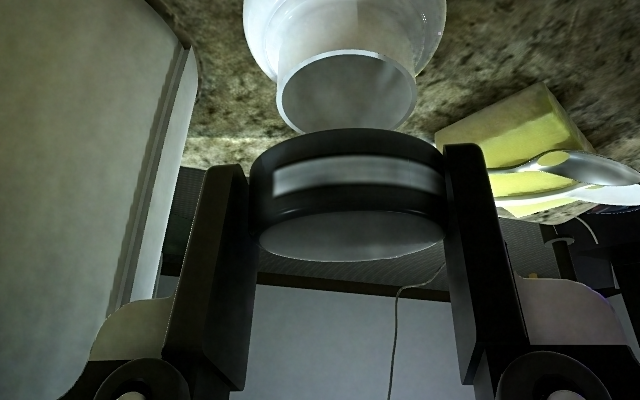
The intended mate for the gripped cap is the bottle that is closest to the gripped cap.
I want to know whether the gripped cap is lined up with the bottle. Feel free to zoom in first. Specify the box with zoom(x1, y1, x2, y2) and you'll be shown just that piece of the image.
zoom(190, 20, 500, 330)
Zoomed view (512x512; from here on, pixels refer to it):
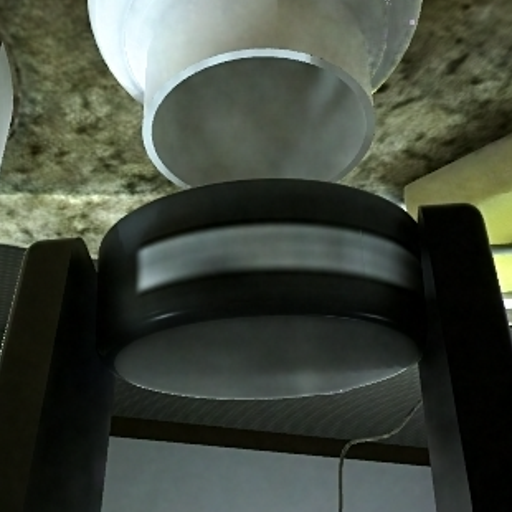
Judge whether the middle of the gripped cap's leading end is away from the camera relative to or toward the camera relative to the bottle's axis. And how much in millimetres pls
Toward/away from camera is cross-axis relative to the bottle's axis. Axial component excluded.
away, 1.6 mm
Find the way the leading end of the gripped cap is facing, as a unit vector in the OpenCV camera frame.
[-0.02, -0.93, 0.36]
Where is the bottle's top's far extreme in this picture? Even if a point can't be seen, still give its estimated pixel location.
(260,205)
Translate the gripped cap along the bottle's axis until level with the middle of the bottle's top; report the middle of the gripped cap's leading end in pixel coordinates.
(255,145)
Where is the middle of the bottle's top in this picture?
(258,137)
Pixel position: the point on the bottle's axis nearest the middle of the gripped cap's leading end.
(262,250)
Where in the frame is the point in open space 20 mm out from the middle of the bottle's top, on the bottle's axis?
(262,263)
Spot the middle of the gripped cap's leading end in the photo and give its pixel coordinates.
(258,256)
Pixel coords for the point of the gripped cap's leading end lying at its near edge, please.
(255,175)
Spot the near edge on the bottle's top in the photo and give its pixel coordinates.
(255,47)
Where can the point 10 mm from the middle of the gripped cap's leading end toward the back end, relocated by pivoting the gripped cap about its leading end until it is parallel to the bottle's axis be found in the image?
(260,327)
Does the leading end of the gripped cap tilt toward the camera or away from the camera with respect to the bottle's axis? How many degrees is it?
toward, 7°
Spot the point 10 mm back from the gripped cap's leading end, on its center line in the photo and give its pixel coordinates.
(262,331)
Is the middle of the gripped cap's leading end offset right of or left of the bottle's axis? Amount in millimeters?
left, 0.5 mm
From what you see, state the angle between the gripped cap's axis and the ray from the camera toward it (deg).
66°
